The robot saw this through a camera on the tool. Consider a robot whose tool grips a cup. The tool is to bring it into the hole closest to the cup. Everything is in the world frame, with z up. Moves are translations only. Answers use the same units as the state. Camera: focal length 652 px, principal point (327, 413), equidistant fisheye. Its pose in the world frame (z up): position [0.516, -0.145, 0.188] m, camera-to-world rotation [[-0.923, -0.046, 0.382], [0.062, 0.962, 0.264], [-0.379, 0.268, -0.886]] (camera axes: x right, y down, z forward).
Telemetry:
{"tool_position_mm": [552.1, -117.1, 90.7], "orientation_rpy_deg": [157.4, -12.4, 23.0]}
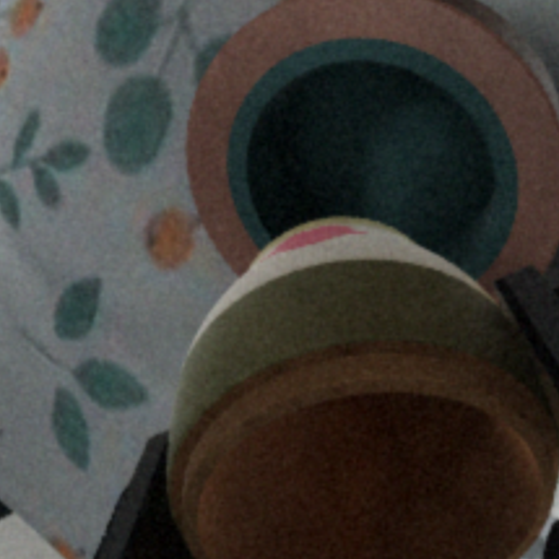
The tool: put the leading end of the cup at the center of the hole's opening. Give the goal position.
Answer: [552.2, -142.7, 69.9]
